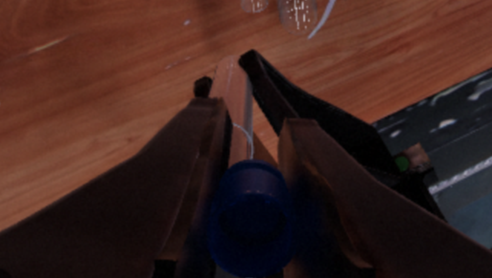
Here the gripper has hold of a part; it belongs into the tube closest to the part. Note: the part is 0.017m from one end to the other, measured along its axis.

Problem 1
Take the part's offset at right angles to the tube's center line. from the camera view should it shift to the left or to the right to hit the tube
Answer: to the left

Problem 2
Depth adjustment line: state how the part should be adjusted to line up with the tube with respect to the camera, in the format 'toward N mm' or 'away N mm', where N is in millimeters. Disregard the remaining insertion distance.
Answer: away 3 mm

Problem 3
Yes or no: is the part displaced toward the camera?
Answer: Yes

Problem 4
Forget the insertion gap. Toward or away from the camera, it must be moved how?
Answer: Away from the camera
